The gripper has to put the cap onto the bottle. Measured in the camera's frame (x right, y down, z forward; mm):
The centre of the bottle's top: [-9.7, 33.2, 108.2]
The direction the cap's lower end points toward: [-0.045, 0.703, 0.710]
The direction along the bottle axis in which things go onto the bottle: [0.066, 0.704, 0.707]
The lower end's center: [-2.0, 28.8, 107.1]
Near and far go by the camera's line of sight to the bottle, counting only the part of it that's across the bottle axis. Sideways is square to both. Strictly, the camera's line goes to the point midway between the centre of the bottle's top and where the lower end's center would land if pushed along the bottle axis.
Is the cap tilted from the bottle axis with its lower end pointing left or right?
left

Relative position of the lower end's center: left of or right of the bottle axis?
right

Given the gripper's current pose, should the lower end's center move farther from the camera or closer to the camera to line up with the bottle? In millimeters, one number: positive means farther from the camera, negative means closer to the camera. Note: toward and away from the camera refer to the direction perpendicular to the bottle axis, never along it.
-1

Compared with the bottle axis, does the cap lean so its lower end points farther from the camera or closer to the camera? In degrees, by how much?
2 degrees farther
